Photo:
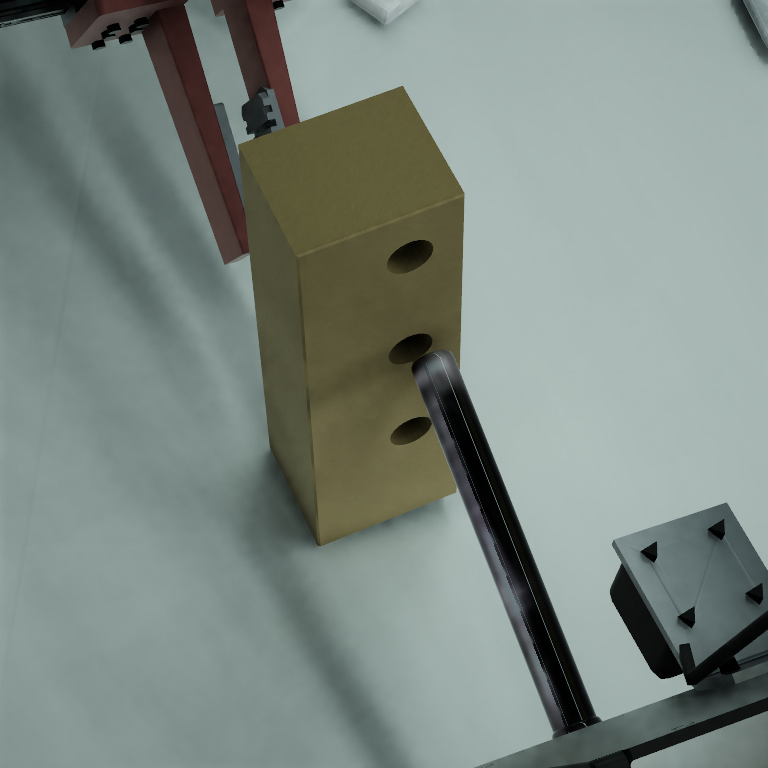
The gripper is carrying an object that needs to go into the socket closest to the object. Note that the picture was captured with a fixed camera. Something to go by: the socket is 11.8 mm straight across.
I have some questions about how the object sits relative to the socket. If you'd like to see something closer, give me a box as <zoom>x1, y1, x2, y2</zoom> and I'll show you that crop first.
<zoom>350, 260, 570, 480</zoom>
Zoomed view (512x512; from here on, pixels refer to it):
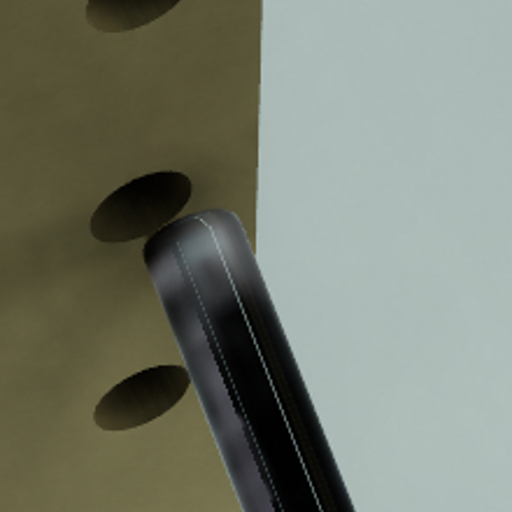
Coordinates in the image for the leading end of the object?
(185, 223)
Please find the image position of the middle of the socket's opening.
(140, 207)
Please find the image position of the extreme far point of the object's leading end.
(192, 233)
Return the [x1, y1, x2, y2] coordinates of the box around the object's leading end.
[137, 202, 233, 245]
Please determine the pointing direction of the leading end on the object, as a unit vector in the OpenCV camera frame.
[-0.35, -0.91, 0.22]
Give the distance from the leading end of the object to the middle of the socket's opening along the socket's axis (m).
0.0037 m
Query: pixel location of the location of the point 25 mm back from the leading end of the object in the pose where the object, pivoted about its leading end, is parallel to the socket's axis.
(286, 410)
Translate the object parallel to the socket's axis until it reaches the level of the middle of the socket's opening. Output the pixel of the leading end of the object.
(171, 196)
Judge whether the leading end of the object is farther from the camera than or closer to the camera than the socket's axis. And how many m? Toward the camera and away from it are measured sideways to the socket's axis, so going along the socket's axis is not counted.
Farther, 0.0011 m
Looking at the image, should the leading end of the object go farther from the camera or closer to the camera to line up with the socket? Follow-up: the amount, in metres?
Closer, 0.0011 m
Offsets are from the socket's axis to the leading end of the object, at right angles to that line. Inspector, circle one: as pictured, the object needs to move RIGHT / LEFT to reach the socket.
Left
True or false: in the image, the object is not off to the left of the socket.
True
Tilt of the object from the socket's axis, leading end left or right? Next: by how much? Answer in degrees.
Right, 7°
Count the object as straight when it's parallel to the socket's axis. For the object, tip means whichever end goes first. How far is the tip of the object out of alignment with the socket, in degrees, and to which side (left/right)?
7 degrees, right
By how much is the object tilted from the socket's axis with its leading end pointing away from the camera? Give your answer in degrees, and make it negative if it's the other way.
-16
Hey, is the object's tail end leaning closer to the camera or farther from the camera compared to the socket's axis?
Farther
